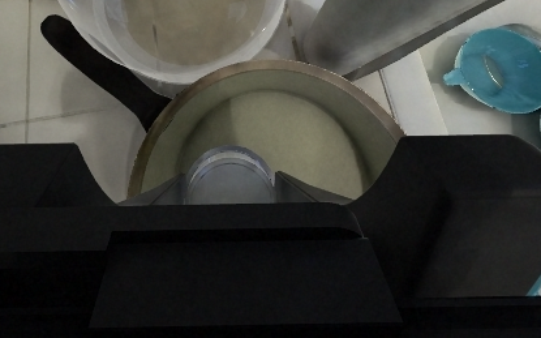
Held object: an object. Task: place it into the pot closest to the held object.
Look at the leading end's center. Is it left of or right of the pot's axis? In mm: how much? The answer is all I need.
left, 23.0 mm
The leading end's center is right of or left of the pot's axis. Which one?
left
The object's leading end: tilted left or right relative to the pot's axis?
left
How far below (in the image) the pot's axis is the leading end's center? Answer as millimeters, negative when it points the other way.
-7.4
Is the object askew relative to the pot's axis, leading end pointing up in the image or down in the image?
down
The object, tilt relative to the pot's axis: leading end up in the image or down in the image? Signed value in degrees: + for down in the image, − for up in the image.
7
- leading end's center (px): (230, 197)
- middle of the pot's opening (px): (274, 212)
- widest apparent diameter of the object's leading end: 112 px
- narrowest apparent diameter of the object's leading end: 98 px
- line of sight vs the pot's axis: 14°
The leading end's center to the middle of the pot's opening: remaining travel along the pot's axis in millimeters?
Unclear when looking along the axis: about 0 to 11 mm. A side view would settle it.
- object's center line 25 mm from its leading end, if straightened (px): (226, 210)
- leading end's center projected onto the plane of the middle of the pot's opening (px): (231, 195)
